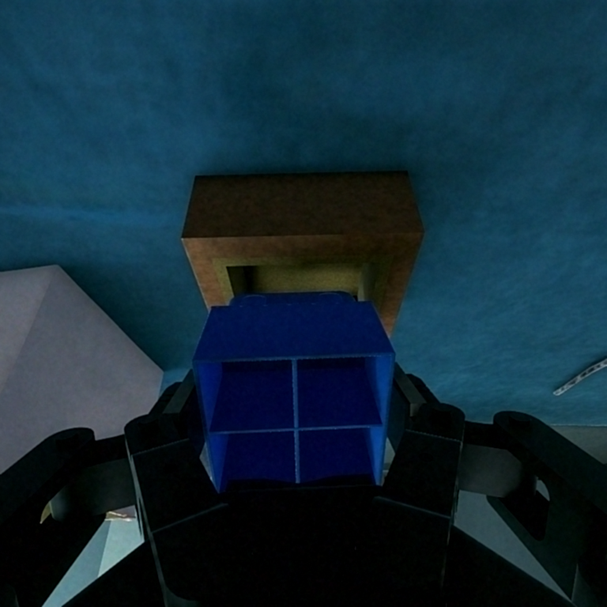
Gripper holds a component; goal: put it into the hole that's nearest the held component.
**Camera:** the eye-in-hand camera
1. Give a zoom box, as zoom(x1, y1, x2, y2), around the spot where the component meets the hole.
zoom(140, 170, 480, 510)
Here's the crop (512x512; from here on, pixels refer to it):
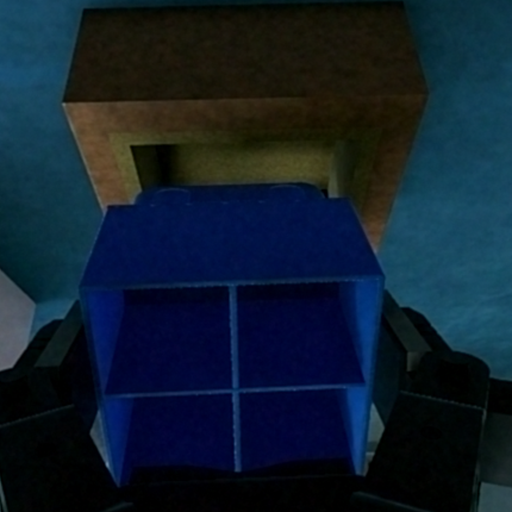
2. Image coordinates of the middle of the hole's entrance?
[247, 208]
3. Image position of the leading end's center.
[231, 267]
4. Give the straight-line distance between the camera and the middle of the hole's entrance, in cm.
19.8 cm
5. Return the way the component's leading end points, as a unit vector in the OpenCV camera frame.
[-0.05, -0.44, 0.90]
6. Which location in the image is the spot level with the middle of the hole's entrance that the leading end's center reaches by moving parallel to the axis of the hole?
[230, 207]
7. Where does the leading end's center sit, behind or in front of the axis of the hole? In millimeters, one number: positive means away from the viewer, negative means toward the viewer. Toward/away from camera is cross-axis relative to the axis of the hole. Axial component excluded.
-1
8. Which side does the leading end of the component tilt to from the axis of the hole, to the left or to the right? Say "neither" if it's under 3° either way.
neither
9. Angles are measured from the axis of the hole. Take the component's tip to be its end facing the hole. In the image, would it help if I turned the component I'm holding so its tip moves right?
Yes
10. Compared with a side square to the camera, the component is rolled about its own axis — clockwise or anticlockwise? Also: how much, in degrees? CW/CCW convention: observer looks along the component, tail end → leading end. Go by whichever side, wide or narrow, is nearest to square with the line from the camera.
1° clockwise
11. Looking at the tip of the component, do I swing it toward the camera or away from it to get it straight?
Toward
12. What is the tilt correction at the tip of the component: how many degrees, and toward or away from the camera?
28° toward the camera
